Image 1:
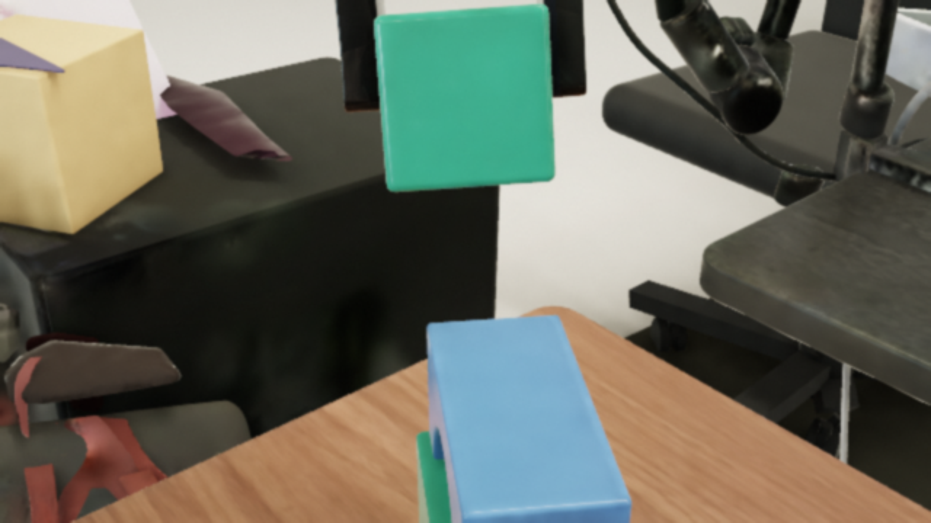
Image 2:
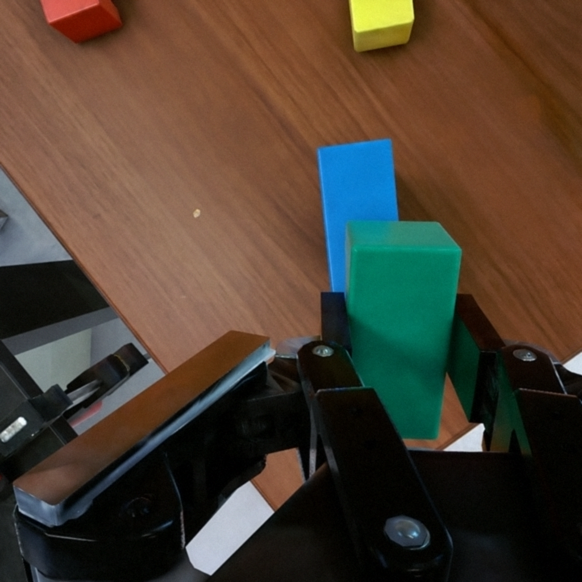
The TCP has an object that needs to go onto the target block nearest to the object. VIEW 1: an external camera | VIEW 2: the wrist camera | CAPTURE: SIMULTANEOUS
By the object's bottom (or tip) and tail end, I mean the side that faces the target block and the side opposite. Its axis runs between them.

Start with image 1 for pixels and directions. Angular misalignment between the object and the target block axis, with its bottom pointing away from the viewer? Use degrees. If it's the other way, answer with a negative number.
-15

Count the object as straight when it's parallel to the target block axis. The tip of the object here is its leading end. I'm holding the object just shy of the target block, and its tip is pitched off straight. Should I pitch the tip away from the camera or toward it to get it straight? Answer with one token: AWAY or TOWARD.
AWAY

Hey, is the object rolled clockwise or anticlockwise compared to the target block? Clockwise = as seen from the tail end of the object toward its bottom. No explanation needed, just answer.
clockwise

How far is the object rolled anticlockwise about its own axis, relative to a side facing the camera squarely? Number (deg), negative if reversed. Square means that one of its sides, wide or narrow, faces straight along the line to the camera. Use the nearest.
-1

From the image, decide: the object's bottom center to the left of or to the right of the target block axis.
left

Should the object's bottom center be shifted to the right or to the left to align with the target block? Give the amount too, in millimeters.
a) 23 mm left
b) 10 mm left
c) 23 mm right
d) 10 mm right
d

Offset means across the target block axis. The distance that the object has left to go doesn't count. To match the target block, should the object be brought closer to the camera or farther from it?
Closer

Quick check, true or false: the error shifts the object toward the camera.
False

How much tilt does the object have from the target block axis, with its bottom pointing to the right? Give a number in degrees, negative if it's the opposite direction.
5

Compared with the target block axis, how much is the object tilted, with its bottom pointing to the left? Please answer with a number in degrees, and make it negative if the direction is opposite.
-5
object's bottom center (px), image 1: (472, 163)
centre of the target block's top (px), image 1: (517, 400)
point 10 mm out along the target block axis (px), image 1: (518, 356)
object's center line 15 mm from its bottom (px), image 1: (467, 86)
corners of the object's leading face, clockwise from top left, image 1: (410, 149), (538, 140), (556, 182), (386, 194)
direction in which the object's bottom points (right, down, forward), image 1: [0.07, 0.97, 0.23]
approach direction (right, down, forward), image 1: [-0.01, 0.88, 0.48]
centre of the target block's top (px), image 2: (361, 221)
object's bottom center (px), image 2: (385, 309)
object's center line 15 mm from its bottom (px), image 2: (391, 328)
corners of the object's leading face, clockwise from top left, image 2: (345, 219), (439, 220), (421, 389), (337, 387)
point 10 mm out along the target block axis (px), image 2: (361, 220)
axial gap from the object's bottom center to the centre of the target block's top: 36 mm
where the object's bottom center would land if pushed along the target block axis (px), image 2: (380, 297)
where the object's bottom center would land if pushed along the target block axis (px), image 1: (471, 317)
